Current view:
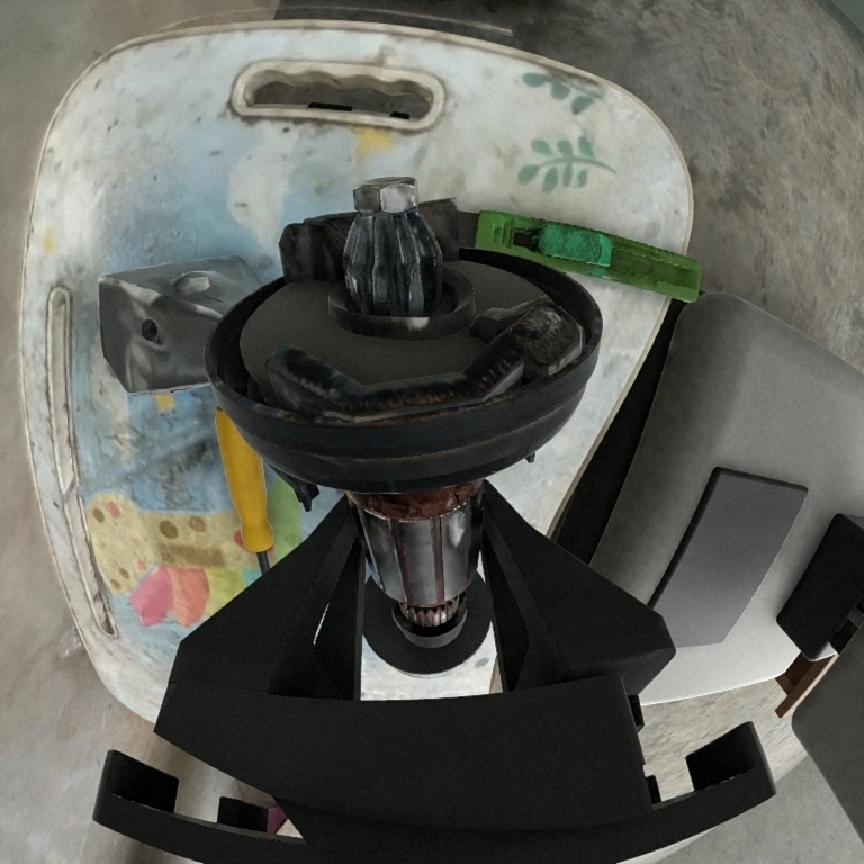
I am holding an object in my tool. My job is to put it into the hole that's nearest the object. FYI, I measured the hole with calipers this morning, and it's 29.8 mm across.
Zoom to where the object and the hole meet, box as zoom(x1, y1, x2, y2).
zoom(290, 440, 600, 750)
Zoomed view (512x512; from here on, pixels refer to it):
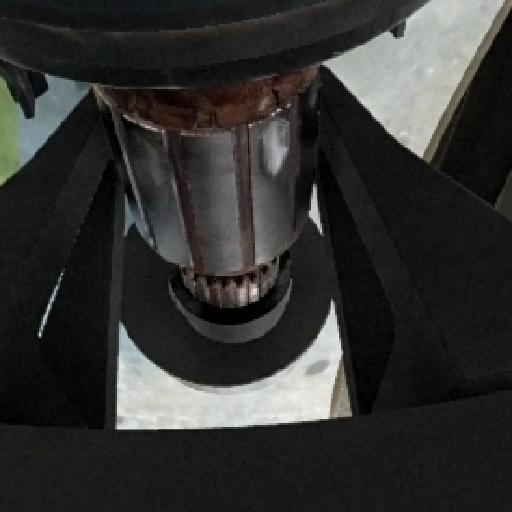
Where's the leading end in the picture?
(233, 297)
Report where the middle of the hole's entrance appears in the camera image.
(222, 278)
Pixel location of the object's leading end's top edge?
(234, 252)
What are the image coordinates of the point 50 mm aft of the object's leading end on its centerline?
(221, 196)
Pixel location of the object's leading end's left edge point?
(181, 297)
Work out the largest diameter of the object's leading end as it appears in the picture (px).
104 px
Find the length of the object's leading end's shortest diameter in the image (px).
92 px
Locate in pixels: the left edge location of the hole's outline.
(168, 278)
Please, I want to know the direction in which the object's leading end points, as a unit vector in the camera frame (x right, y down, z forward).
[0.05, 0.75, 0.65]
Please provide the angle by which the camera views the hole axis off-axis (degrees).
12.8 degrees
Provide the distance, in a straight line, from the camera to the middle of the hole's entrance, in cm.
19.6 cm
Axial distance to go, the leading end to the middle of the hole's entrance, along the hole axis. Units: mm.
Unclear from nearly end-on: about 0 to 16 mm. A side view would help.
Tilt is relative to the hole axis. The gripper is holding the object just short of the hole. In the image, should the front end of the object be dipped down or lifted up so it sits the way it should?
up
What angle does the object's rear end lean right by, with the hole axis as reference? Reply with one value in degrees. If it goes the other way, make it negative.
-1.4
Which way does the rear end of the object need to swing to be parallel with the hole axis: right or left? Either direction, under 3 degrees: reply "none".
none
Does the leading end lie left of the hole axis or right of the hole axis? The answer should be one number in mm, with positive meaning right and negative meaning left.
3.3
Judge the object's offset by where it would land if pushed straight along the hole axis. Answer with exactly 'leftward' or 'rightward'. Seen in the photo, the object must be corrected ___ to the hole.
leftward
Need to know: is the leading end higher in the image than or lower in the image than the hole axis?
Lower
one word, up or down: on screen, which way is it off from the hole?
down
